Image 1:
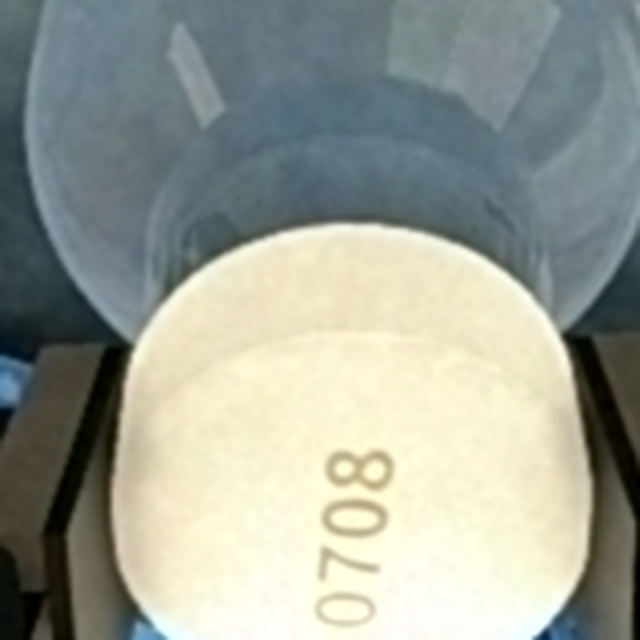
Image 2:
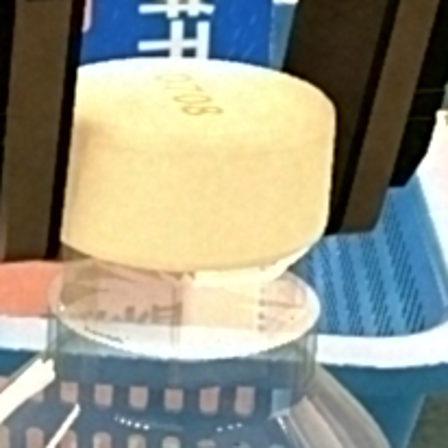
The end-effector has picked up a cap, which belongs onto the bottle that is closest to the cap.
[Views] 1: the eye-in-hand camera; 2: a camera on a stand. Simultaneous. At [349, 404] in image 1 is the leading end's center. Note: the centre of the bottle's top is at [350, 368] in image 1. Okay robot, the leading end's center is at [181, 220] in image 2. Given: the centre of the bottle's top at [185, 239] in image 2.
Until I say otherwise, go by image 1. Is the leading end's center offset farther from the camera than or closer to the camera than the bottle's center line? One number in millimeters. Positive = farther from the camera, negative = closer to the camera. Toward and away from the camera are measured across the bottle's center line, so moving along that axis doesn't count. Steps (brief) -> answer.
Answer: Image 1: leading end at [349, 404], bottle at [350, 368]
Image 2: leading end at [181, 220], bottle at [185, 239]
Let g be the gap along the axis, d the offset away from image 1's camera, and s the offset to the right in image 1
s ≈ -0.2 mm
In image 1 it looks 2.9 mm out along the axis: 0.61 g + 0.79 d = 2.9
In image 2 it looks 2.3 mm out along the axis: 0.93 g + 0.34 d - 0.13 s = 2.3
Solving: g = 1.5 mm, d = 2.5 mm
So: 2.5
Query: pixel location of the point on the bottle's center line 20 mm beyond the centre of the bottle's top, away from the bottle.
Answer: [355, 537]
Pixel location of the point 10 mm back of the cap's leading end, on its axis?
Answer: [351, 485]
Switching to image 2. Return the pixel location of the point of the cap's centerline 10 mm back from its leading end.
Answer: [184, 144]
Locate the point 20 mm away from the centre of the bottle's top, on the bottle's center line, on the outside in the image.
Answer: [192, 83]
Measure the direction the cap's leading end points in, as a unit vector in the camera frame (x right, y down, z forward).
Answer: [-0.03, 0.95, 0.31]
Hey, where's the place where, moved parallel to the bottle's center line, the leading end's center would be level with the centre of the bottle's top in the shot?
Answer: [180, 232]
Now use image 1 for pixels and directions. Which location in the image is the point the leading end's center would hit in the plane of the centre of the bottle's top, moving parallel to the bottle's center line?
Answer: [348, 391]
